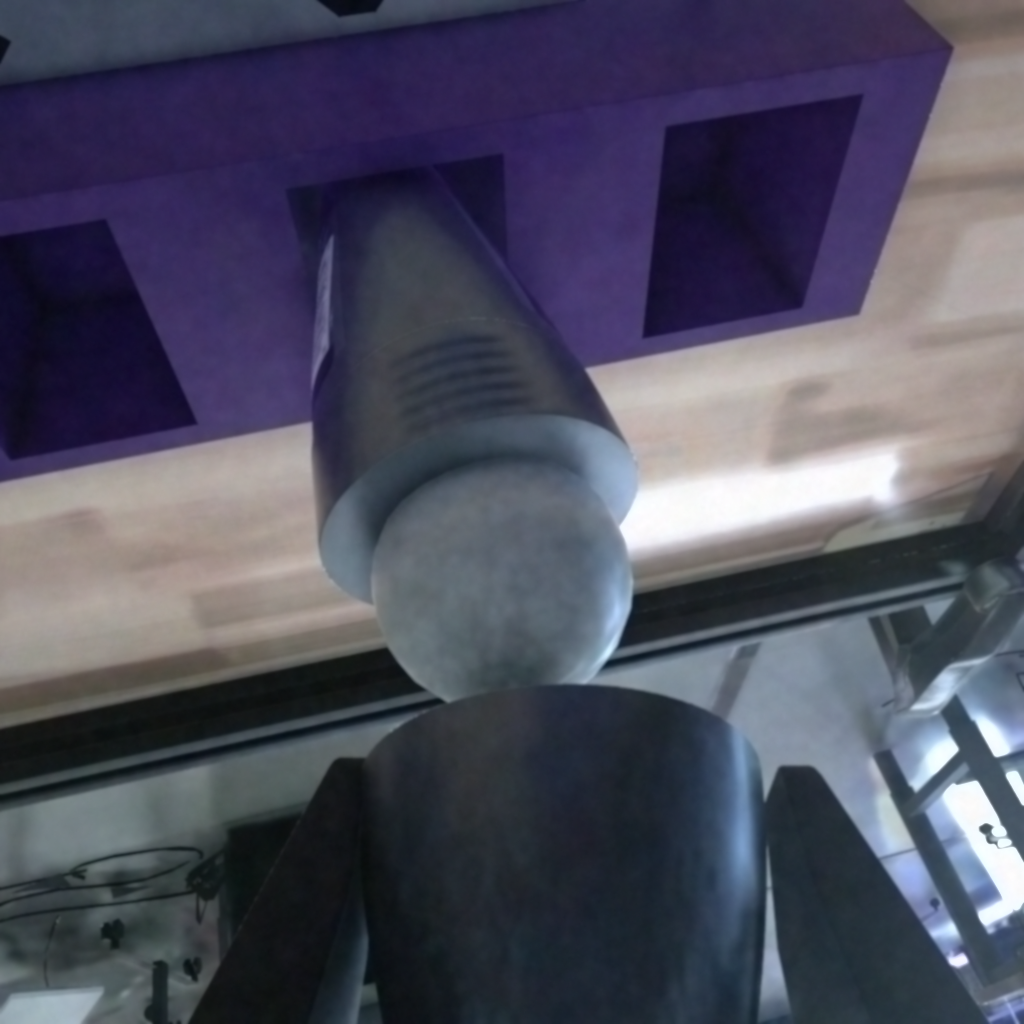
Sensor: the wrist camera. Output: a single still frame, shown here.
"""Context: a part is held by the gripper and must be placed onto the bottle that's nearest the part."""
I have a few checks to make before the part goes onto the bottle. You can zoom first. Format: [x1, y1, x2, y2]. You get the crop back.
[280, 444, 860, 1024]
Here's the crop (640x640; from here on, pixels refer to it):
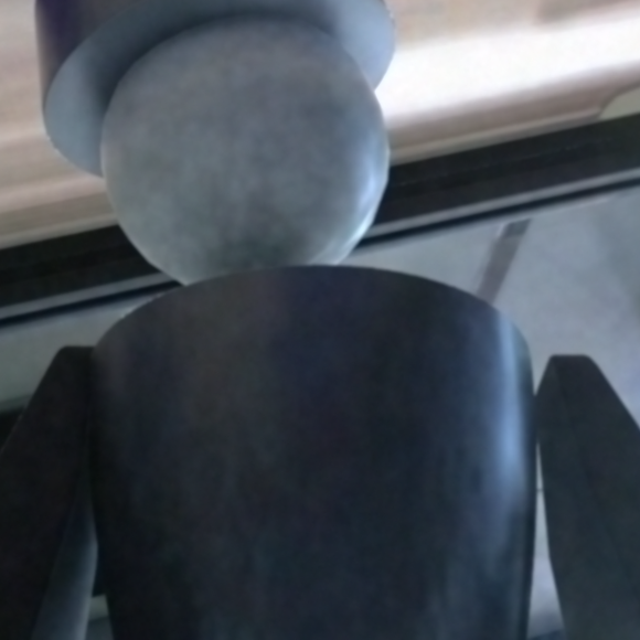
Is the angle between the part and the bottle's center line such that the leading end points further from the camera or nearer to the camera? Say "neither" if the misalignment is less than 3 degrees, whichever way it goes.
further
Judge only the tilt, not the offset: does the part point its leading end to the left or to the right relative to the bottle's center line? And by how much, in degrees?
right, 12 degrees
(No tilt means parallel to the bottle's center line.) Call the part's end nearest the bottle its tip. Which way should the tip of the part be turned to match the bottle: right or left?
Left
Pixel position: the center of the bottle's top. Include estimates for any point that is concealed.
(281, 277)
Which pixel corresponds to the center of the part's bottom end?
(307, 382)
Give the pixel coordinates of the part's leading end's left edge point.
(95, 398)
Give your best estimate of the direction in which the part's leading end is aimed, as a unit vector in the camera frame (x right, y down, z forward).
[0.00, -0.73, 0.68]
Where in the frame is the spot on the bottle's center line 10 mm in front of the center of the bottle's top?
(305, 364)
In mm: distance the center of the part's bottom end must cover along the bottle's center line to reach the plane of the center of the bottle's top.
12 mm
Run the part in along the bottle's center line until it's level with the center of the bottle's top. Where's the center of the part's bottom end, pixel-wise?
(279, 280)
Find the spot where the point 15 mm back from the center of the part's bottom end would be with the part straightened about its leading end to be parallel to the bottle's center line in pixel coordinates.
(350, 533)
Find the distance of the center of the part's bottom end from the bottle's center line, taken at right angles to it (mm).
1 mm
